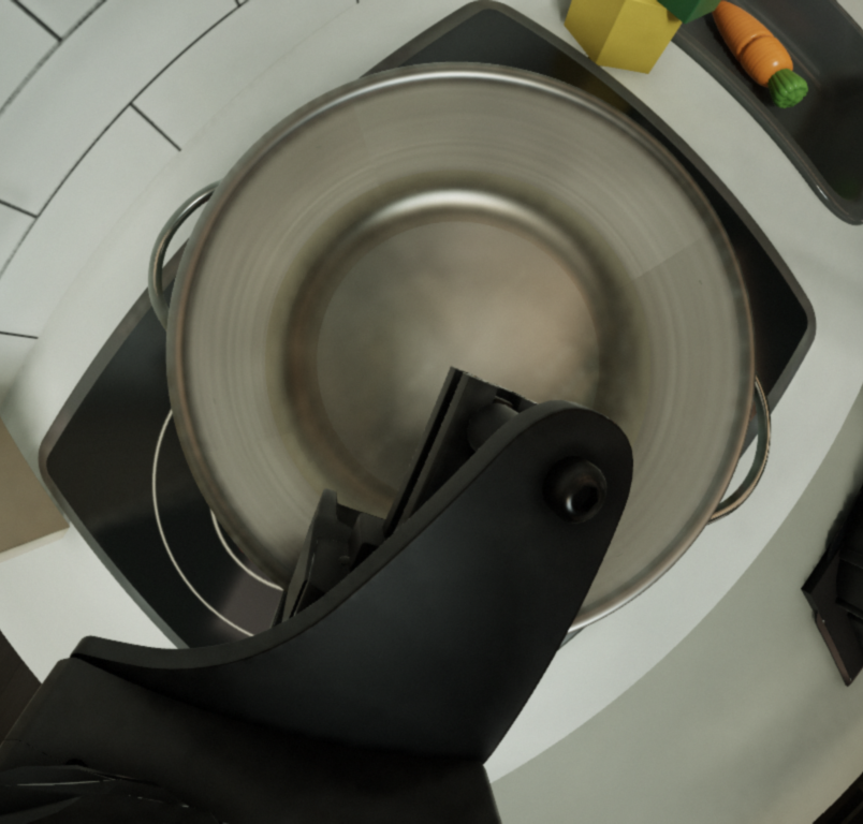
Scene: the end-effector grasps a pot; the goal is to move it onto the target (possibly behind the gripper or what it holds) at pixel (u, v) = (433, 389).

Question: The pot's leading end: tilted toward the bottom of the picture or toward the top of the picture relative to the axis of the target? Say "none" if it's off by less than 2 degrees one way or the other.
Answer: none
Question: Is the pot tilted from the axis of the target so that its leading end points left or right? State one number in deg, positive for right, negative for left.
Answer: 2
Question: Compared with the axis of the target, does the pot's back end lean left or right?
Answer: Left
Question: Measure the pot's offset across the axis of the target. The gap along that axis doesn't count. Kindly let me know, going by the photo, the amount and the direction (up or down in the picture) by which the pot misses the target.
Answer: Up, 8.7 mm
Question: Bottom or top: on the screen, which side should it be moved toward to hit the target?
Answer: bottom
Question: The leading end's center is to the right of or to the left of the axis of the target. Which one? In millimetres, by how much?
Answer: Right, 7.8 mm
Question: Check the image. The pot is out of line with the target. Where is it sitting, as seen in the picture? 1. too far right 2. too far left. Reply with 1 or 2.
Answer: 1
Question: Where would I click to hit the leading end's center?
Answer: (460, 358)
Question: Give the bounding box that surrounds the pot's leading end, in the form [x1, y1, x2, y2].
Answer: [298, 204, 616, 523]
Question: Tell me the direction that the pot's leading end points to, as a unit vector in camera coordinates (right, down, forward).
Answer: [0.16, -0.02, 0.99]
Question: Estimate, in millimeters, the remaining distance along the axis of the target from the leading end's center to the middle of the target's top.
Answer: Can't tell exactly when looking along the axis: probably 1 to 15 mm. A side view would help.
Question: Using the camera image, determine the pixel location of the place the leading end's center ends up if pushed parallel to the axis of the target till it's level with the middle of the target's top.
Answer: (459, 359)
